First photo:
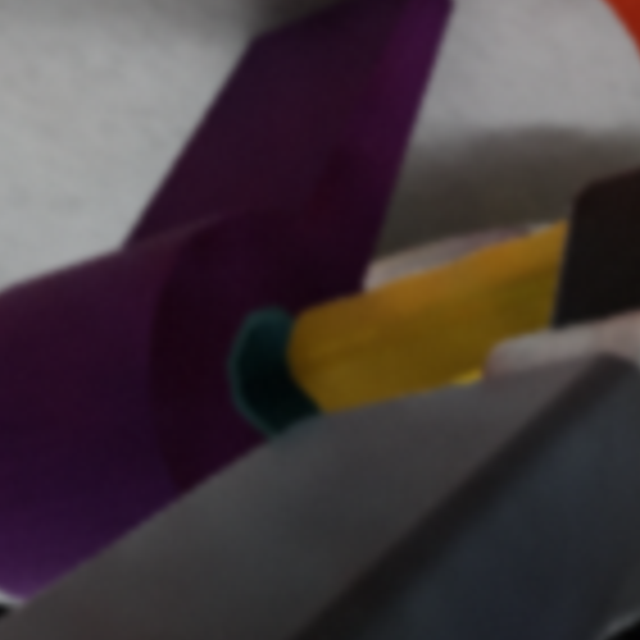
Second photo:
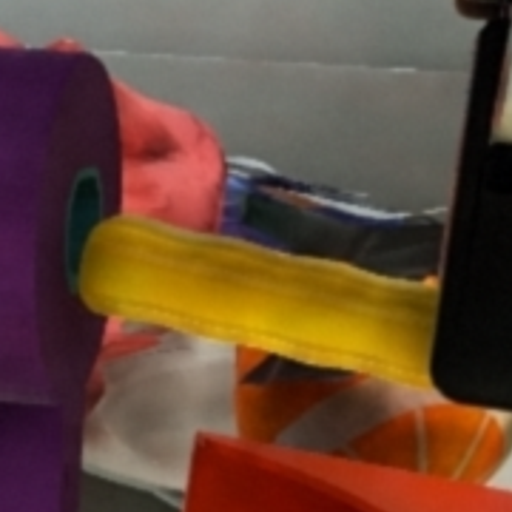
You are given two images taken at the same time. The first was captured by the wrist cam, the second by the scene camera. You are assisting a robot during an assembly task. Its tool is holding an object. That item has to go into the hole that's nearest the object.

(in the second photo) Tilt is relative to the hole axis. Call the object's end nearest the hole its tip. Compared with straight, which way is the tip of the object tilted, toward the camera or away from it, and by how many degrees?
Away from the camera, 2°
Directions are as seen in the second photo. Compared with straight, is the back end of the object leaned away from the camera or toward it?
Toward the camera
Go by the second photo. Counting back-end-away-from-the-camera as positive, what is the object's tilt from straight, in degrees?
-2 degrees
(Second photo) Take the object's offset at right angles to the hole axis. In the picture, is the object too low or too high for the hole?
It's too low in the picture.
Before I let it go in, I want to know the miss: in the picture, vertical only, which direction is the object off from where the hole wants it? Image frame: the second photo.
Down
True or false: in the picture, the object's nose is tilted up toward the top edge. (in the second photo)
True
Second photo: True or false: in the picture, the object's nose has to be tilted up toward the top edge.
False
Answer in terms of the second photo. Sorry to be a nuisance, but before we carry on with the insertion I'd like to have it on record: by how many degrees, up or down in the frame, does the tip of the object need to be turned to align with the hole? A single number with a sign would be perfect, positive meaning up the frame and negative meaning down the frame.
-9°
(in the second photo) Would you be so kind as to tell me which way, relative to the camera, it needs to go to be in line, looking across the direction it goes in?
Away from the camera
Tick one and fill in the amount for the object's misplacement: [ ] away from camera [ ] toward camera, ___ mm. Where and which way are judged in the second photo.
Toward camera, 1.8 mm
